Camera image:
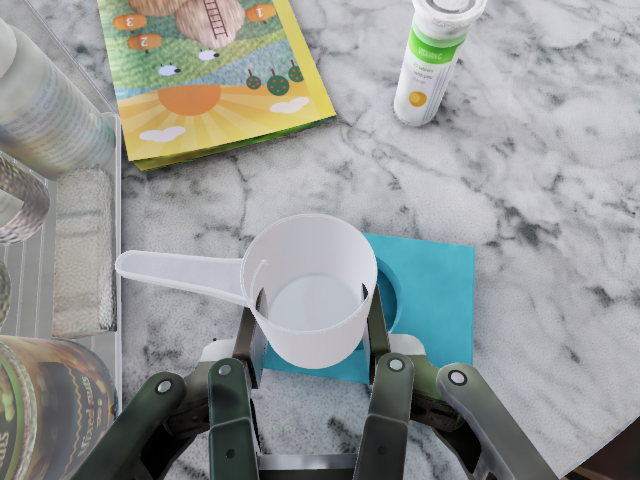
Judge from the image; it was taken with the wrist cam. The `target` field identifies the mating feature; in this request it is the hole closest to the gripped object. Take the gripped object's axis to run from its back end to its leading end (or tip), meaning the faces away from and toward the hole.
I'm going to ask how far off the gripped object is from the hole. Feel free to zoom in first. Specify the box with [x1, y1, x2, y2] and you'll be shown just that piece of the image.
[160, 190, 450, 480]
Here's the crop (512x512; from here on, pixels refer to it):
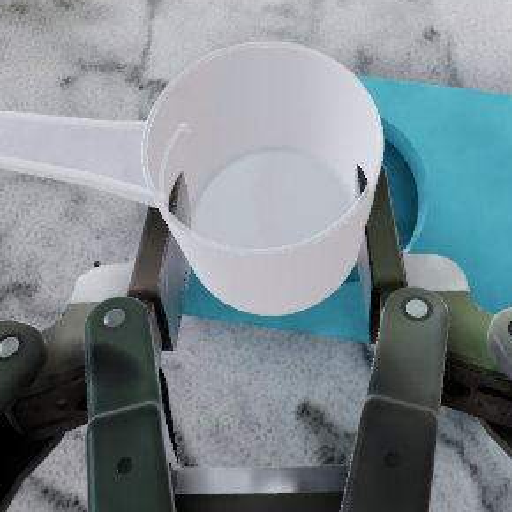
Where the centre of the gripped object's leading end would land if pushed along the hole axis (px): [276, 233]
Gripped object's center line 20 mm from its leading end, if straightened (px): [270, 216]

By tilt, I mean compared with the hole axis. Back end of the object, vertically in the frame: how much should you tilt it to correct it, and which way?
14°, down
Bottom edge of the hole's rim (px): [341, 284]

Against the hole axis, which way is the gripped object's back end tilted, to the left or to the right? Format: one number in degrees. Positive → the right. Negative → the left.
-1
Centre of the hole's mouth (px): [339, 191]

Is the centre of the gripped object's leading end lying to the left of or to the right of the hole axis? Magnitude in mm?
17 mm left

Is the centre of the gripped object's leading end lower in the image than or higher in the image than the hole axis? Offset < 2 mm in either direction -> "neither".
Lower
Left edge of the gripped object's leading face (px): [185, 227]
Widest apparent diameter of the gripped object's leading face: 177 px
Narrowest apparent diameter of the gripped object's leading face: 168 px
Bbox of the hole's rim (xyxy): [250, 106, 428, 282]
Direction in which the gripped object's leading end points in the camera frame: [0.04, 0.53, 0.85]
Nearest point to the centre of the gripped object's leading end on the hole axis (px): [342, 180]

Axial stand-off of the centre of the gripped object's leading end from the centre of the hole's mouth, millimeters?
Hard to tell from nearly end-on: about 3 to 24 mm. A look from the side would help.
